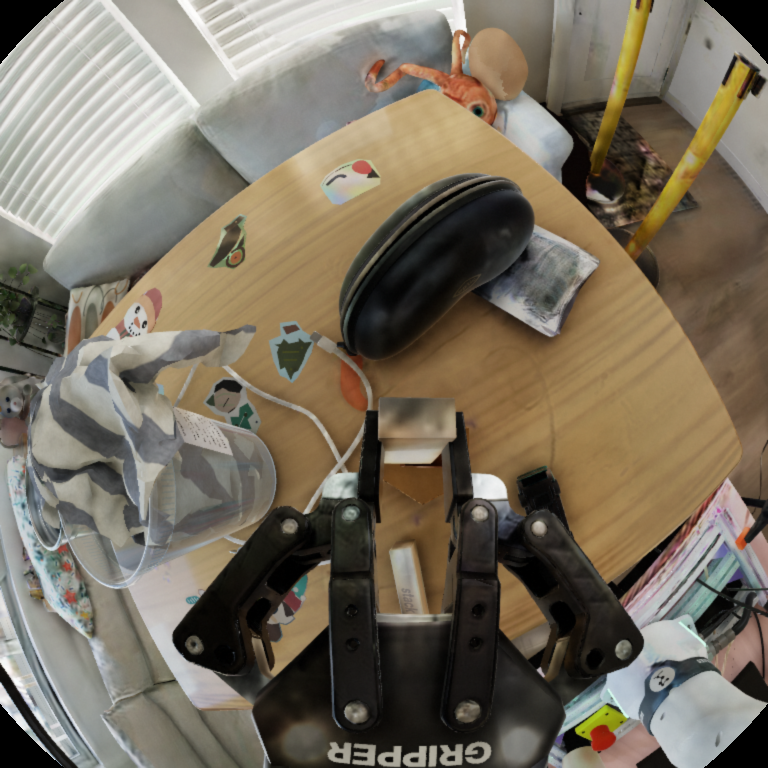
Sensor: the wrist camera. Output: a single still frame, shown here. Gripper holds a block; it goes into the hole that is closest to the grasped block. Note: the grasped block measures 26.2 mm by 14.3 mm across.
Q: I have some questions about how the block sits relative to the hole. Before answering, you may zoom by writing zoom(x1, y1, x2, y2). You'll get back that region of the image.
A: zoom(310, 370, 510, 570)
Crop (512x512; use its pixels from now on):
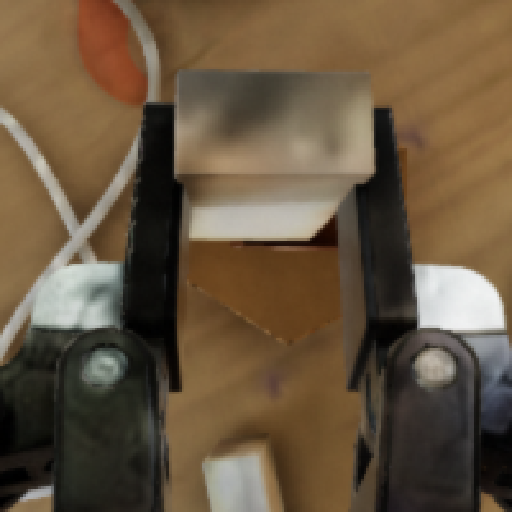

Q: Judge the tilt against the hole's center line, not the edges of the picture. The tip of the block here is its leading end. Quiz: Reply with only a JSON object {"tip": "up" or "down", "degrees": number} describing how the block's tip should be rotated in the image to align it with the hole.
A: {"tip": "up", "degrees": 9}

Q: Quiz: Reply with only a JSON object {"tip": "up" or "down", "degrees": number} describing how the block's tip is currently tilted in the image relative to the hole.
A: {"tip": "down", "degrees": 9}

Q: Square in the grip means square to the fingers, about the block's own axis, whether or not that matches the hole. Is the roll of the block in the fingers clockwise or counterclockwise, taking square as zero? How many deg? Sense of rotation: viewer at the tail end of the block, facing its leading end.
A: Counterclockwise, 1 degree

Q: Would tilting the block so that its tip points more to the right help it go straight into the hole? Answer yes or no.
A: yes

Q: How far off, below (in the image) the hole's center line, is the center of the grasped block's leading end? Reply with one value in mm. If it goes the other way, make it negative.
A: -2.0
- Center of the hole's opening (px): [291, 214]
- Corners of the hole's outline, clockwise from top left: [231, 178], [352, 180], [351, 251], [229, 248]
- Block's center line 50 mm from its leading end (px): [263, 160]

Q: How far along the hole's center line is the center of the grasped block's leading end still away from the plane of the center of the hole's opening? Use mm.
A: Can't tell exactly from nearly end-on: roughly 3 to 24 mm. A side view would settle it.
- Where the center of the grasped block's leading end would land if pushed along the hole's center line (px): [260, 206]
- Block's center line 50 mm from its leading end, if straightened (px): [200, 207]
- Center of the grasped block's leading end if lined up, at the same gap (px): [282, 215]
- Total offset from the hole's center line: 7.3 mm
